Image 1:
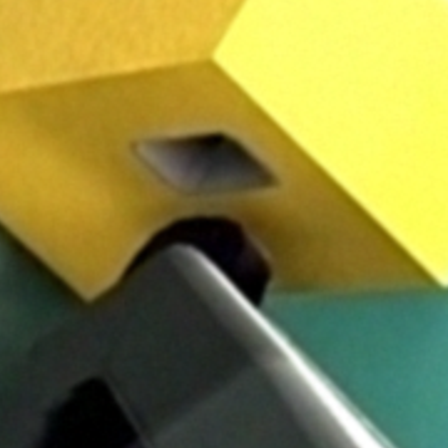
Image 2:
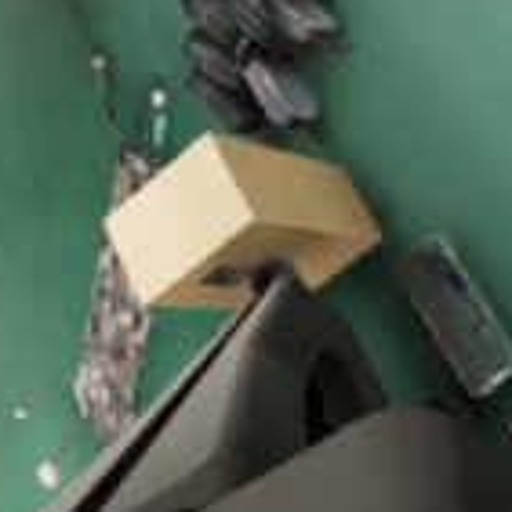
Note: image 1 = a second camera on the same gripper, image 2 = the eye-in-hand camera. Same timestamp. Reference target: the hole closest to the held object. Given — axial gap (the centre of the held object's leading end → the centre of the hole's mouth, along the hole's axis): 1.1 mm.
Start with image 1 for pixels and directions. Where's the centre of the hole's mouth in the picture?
(204, 164)
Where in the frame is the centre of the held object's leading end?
(230, 230)
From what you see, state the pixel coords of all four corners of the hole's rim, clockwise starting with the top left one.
(129, 144), (227, 132), (281, 184), (181, 194)
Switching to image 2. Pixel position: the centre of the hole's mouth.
(229, 276)
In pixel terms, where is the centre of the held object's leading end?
(265, 263)
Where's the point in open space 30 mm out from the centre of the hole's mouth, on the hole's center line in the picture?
(311, 435)
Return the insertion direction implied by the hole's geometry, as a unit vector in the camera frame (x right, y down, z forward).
[-0.43, -0.77, 0.48]
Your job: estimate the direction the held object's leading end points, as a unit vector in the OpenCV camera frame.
[-0.44, -0.79, 0.43]
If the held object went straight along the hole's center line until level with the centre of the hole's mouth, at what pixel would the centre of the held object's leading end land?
(262, 257)
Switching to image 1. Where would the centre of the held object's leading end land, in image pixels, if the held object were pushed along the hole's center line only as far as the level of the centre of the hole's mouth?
(238, 218)
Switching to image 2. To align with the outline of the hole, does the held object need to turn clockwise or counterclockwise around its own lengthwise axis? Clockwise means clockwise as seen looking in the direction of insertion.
Counterclockwise
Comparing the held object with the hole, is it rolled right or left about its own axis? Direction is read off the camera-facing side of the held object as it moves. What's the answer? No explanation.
Right
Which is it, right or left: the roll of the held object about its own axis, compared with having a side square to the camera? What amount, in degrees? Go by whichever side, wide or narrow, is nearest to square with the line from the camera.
Left, 21°
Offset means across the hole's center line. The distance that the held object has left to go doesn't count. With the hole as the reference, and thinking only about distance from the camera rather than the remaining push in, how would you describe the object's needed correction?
Further from the camera
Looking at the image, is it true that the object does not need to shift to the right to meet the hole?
Yes
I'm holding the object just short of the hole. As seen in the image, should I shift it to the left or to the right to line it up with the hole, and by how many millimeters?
To the left, 6.3 mm
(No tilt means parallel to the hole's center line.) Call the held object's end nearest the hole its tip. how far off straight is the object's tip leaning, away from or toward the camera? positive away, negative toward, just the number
-3°
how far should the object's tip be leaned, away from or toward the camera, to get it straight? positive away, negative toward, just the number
+3°
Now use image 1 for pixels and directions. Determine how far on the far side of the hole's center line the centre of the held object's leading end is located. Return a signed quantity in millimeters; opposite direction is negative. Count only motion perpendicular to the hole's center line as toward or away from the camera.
4.9
